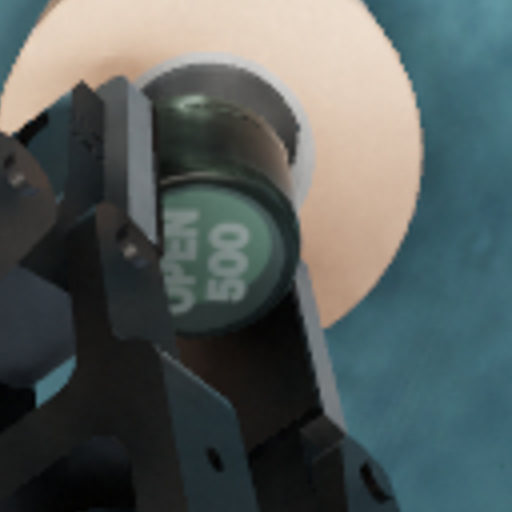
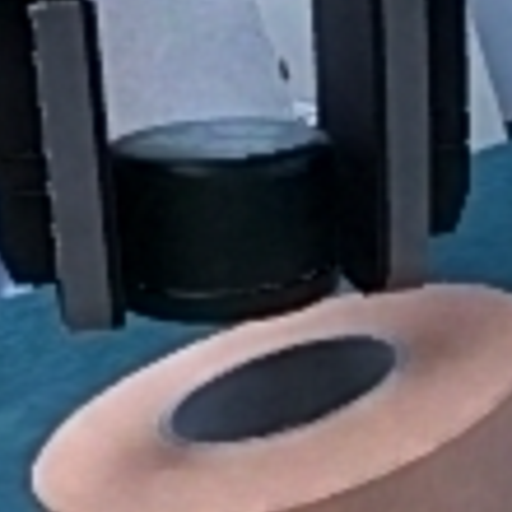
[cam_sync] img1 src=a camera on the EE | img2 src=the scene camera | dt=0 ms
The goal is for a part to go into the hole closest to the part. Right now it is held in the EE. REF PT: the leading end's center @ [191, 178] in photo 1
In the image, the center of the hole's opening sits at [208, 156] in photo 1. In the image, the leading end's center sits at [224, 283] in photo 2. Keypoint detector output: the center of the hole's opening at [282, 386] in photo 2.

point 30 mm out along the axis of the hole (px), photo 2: [211, 171]
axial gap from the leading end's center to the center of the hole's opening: 16.0 mm
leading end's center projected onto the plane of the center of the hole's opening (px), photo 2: [261, 396]

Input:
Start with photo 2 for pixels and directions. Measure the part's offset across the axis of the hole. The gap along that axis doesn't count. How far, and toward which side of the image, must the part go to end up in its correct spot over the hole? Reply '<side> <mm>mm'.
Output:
right 3.0mm

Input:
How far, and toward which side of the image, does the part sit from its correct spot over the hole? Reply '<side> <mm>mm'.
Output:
left 3.0mm
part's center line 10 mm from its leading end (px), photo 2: [220, 207]
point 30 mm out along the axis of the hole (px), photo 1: [211, 224]

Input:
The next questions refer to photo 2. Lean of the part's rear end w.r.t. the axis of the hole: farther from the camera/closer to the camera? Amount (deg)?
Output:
6.1° closer

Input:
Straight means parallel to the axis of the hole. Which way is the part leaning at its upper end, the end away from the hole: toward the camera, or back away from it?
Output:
Toward the camera

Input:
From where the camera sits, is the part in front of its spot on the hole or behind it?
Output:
in front

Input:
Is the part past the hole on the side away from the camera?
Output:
No
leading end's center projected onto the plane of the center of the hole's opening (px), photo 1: [191, 146]

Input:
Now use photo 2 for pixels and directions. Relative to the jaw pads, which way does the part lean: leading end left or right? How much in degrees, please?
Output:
0.2° right
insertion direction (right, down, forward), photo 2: [0.34, 0.94, 0.10]
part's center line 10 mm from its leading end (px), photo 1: [194, 219]

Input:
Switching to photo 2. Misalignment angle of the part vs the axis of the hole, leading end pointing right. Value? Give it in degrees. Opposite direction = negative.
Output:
-14.7
